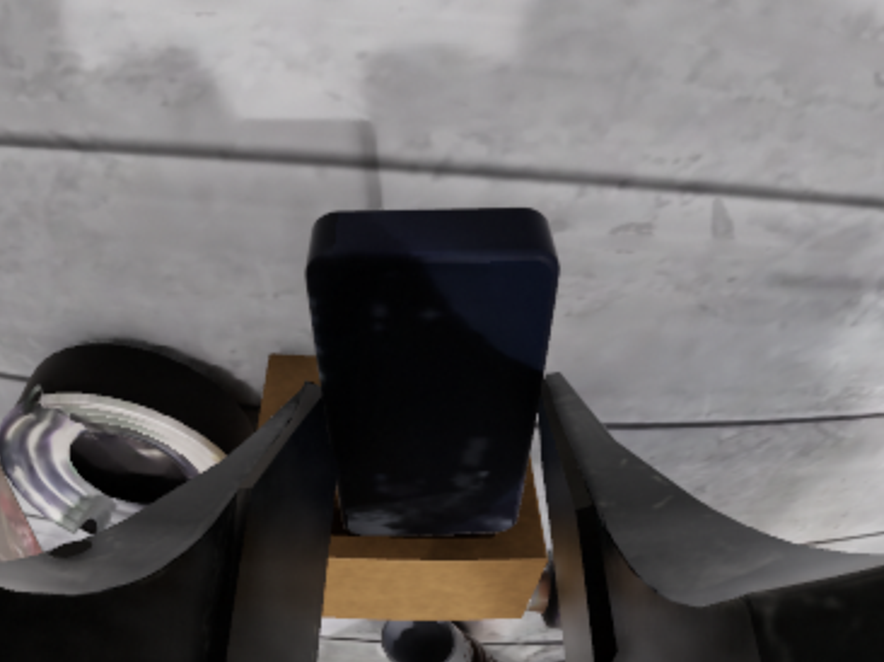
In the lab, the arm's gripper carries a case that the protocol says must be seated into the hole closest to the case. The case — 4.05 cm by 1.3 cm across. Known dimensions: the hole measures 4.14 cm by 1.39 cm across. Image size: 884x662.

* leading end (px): (429, 513)
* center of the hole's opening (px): (410, 514)
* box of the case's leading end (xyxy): [349, 488, 510, 537]
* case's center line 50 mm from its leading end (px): (431, 381)
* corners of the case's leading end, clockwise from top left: (352, 492), (505, 488), (510, 534), (349, 537)
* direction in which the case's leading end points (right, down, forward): [0.02, 0.82, 0.58]
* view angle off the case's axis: 30 deg
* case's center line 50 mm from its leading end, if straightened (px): (455, 372)
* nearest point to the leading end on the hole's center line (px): (412, 504)
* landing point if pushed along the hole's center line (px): (427, 523)

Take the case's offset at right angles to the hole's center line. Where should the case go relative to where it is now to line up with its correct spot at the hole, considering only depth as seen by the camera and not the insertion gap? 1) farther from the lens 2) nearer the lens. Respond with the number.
1

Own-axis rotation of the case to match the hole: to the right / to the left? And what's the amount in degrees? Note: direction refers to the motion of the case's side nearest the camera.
right, 1 deg

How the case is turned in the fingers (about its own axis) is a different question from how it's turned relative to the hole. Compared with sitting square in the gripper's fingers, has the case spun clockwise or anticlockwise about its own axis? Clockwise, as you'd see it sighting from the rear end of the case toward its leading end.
anticlockwise

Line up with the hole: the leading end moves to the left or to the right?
left

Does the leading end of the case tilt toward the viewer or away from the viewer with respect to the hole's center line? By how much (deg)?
away, 4 deg

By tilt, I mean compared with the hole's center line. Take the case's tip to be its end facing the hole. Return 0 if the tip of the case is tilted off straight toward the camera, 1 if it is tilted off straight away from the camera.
1
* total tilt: 6 deg
